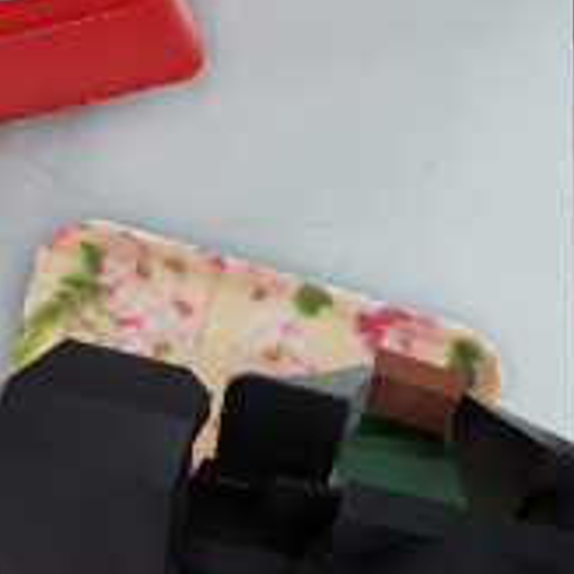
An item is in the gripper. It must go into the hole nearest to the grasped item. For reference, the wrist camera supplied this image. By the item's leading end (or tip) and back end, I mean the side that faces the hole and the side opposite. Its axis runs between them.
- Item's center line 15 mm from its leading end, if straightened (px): [410, 378]
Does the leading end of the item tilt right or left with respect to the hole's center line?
Left
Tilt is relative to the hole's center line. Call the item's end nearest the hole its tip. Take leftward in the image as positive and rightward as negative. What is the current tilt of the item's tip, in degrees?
8°
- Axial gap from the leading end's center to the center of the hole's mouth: 7 mm
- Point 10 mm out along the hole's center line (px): [405, 405]
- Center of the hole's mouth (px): [401, 428]
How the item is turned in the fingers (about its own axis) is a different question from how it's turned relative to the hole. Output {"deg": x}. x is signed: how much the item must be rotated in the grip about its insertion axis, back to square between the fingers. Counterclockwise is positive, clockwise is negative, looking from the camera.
{"deg": 7}
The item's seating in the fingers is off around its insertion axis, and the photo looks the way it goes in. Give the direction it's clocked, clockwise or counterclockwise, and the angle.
clockwise, 7°
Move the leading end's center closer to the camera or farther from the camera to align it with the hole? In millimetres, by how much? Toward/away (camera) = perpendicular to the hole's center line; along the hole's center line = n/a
Hard to tell from this view: somewhere between 3 mm closer and 8 mm farther. A closer look or another angle would help.
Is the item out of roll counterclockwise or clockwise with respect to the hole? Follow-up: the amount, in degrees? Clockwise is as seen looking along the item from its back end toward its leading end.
9° clockwise
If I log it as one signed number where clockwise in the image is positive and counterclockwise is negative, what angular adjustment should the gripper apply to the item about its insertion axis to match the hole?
-9°
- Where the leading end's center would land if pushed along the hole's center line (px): [401, 428]
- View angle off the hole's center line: 59°
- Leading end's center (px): [404, 413]
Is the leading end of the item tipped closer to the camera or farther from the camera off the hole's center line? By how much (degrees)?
9° farther
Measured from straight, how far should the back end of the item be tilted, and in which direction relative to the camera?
9°, away from the camera
